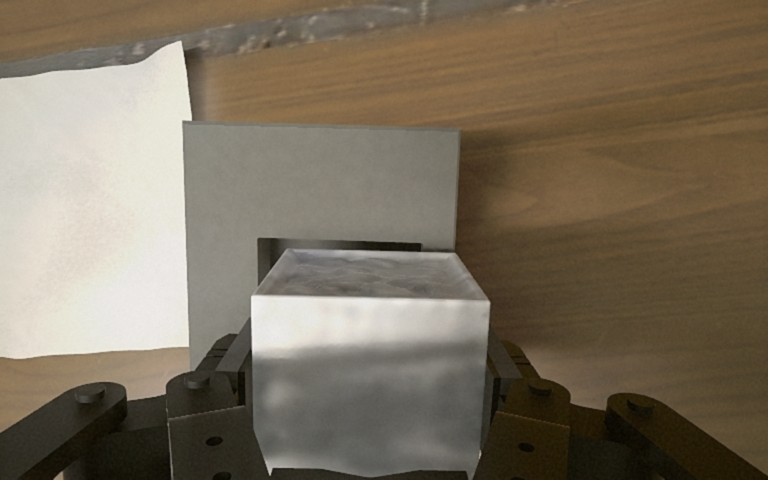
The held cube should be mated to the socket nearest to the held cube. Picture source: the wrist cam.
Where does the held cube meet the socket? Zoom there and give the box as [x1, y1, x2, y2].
[170, 80, 570, 480]
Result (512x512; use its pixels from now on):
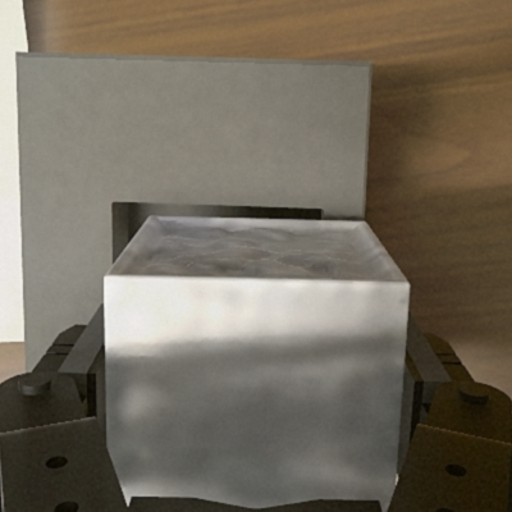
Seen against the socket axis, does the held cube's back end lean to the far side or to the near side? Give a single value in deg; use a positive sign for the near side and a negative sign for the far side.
-1
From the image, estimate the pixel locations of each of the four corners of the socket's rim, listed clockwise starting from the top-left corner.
x=111, y=201, x=324, y=208, x=316, y=401, x=113, y=392
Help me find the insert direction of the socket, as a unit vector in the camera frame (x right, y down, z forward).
[0.03, -0.16, 0.99]
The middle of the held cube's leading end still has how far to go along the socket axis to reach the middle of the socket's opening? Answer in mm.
8.2 mm
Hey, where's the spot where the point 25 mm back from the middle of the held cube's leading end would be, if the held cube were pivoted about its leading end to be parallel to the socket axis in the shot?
x=248, y=353
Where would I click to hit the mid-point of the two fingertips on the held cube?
x=254, y=354
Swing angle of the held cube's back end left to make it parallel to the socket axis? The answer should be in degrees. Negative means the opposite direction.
4
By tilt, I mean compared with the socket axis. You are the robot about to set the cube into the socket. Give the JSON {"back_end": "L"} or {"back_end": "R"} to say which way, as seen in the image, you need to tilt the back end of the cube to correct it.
{"back_end": "L"}
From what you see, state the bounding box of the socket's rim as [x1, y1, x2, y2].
[111, 201, 324, 401]
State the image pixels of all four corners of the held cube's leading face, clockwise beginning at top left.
x=148, y=214, x=366, y=220, x=355, y=411, x=149, y=408
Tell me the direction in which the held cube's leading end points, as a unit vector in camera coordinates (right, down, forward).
[-0.02, -0.19, 0.98]
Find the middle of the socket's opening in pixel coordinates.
x=216, y=303
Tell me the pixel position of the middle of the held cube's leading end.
x=255, y=316
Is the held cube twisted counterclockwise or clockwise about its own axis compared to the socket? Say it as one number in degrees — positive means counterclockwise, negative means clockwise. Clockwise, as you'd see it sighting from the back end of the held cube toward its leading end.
0
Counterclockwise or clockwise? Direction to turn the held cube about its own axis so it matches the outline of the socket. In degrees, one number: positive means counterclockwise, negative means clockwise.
0
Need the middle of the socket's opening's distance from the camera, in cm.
18.5 cm
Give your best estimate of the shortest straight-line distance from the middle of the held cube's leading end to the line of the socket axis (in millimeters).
11.0
